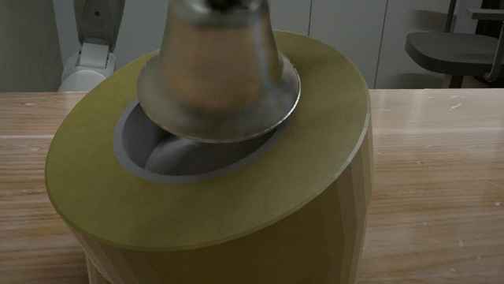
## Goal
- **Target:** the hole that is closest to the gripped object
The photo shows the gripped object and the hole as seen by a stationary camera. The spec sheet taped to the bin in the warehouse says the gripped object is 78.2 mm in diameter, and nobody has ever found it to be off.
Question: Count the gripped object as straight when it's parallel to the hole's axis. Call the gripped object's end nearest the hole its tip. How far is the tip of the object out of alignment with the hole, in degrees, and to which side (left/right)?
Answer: 12 degrees, left
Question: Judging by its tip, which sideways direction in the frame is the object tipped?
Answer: Left
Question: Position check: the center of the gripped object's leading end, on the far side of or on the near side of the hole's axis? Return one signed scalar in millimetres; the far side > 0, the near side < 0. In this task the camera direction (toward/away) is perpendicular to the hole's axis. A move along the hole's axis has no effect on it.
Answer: 4.7
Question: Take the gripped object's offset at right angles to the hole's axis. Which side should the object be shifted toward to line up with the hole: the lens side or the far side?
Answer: the lens side
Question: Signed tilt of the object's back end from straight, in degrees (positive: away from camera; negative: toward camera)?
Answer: -9°
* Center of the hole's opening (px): (202, 114)
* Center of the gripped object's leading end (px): (219, 84)
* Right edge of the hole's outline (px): (282, 88)
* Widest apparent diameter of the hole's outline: 171 px
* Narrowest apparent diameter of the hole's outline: 100 px
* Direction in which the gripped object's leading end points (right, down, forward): [-0.04, 0.68, 0.73]
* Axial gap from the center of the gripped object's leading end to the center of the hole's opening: 10.2 mm
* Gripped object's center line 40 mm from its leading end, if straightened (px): (196, 9)
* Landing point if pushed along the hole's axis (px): (224, 101)
